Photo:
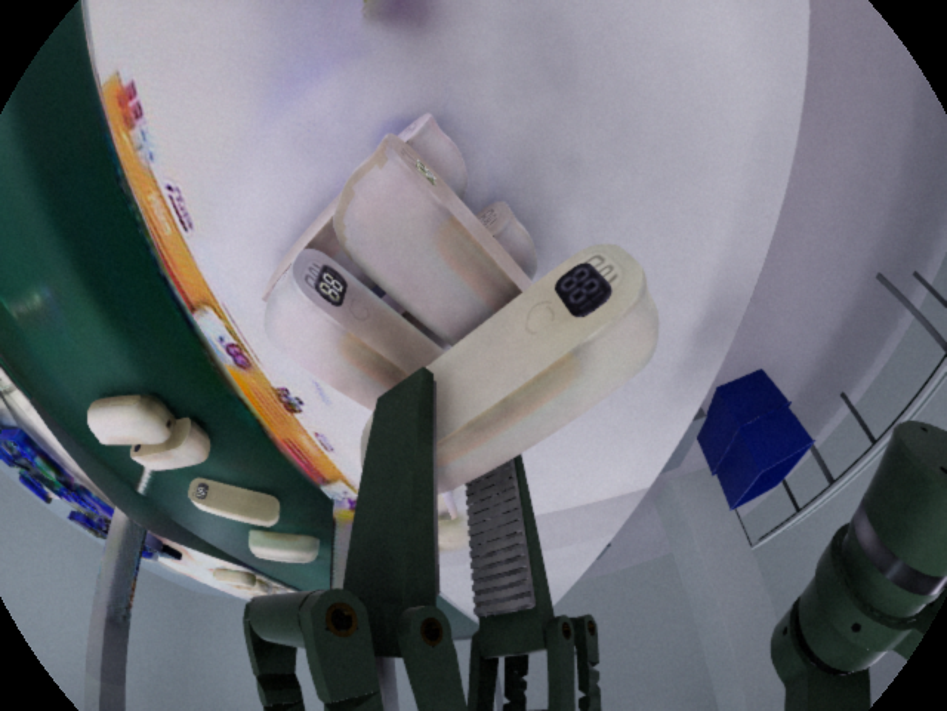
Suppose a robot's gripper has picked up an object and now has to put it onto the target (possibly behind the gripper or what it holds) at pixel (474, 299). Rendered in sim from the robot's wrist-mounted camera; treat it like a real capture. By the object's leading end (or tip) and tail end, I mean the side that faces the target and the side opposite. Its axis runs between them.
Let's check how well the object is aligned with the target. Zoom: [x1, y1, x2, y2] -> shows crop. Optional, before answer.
[350, 100, 750, 500]
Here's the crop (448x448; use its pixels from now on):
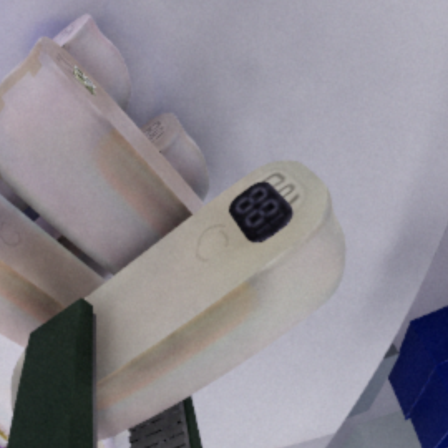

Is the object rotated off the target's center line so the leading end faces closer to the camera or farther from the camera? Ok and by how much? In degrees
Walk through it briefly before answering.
Leading end at (158, 284)
30 mm back along its center line: (184, 357)
If it were straight, that would be at (176, 360)
The difference has a component of 1.4 px closer to the camera
At about 2.1 px/mm, that's 1.4 / 2.1 = 0.7 mm
Its tail end leans asin(0.7 / 30) = 1° that way, so its leading end points farther from the camera
So: 1 degree farther

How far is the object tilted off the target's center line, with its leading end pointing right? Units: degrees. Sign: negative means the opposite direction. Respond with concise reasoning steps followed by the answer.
Leading end at (158, 284)
30 mm back along its center line: (184, 357)
If it were straight, that would be at (176, 360)
The difference has a component of 7.9 px right
At about 3.71 px/mm, that's 7.9 / 3.71 = 2.1 mm
Its tail end leans asin(2.1 / 30) = 4° that way, so its leading end points left
So: -4

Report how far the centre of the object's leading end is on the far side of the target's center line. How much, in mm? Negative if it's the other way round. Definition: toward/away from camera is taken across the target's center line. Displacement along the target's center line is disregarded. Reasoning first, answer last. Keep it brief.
Leading end at (158, 284), target at (138, 222)
Gap along the axis ≈ 7.3 mm
Pushed straight on, it lands at (155, 269)
Its miss has a component of 49.6 px farther from the camera
Scale that way ≈ 2.46 px/mm
Offset = 49.6 / 2.46 = 20.2 mm
So: 20.2

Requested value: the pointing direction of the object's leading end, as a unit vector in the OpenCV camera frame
[-0.19, -0.65, 0.74]

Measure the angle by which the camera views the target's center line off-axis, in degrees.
35

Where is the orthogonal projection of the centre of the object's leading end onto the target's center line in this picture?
(141, 237)
